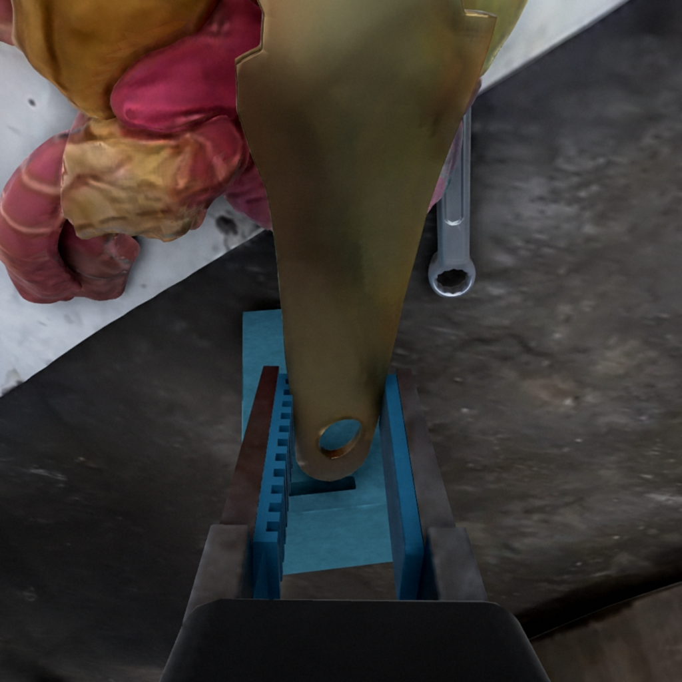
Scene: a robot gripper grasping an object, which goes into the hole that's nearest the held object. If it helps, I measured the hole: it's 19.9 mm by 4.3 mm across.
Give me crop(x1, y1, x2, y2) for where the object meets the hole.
crop(150, 230, 500, 580)
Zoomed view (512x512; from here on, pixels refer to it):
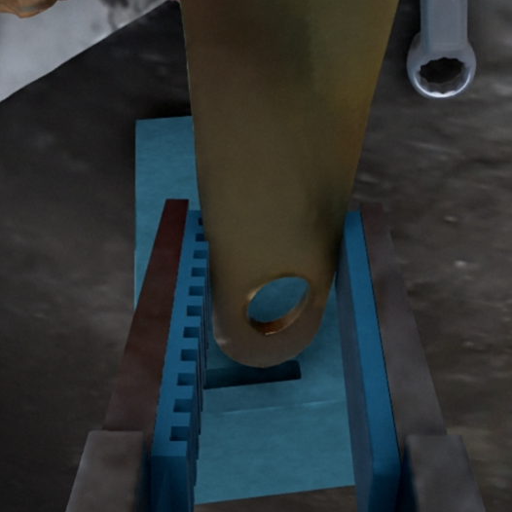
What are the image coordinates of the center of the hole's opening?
(247, 374)
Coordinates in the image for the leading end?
(264, 361)
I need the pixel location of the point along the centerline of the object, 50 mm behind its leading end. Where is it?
(273, 152)
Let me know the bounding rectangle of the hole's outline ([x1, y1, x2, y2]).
[193, 359, 301, 390]
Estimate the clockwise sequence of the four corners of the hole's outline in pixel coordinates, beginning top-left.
(193, 370), (298, 359), (301, 379), (194, 390)
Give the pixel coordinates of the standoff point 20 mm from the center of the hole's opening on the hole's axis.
(244, 308)
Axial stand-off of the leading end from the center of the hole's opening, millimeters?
7.7 mm
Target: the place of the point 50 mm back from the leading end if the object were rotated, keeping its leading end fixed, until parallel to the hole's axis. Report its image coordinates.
(261, 151)
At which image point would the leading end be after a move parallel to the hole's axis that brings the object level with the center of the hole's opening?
(264, 386)
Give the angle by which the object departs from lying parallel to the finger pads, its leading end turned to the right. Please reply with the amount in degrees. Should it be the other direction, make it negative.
-1
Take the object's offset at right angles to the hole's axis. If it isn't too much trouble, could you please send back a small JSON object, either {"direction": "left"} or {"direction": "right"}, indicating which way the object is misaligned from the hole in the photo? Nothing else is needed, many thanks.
{"direction": "right"}
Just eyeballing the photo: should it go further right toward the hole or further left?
It should go further left.
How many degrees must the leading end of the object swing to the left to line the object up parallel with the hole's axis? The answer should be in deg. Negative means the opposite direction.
-2
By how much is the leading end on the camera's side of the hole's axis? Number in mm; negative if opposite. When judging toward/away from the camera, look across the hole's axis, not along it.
+2.5
